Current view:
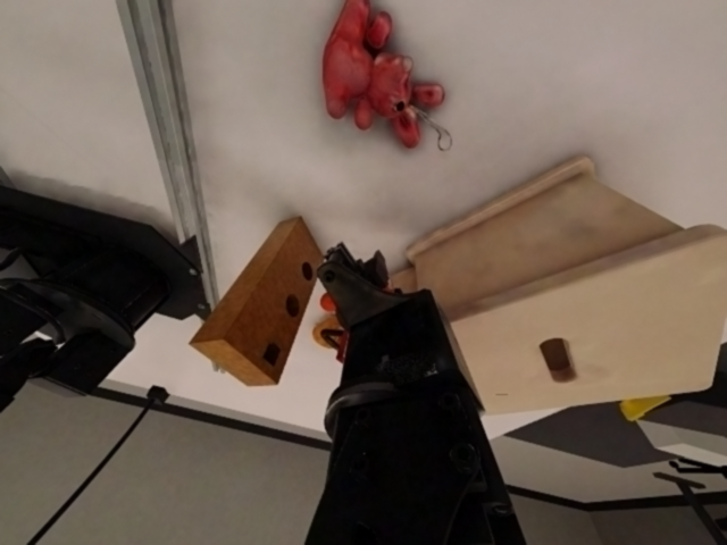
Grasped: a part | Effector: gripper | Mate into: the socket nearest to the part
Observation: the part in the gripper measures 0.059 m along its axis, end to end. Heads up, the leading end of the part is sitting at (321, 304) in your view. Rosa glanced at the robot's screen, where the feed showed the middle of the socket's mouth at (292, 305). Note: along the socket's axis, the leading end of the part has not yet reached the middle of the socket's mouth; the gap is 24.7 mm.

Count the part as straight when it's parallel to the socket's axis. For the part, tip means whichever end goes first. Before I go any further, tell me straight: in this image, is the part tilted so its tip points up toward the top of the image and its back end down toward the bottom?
No

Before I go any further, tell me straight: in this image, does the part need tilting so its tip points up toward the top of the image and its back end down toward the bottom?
Yes

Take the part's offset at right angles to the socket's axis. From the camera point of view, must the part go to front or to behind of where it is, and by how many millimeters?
To front, 3 mm

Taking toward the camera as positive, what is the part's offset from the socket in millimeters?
-3 mm

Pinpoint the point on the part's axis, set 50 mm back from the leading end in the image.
(378, 285)

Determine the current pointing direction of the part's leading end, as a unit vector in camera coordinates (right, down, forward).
[-0.91, 0.33, 0.27]

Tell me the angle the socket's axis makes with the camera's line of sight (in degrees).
56 deg

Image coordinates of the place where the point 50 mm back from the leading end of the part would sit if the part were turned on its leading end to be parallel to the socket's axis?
(380, 295)

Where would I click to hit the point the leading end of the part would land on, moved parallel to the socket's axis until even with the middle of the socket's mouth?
(295, 308)

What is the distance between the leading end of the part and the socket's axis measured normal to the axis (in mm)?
4 mm
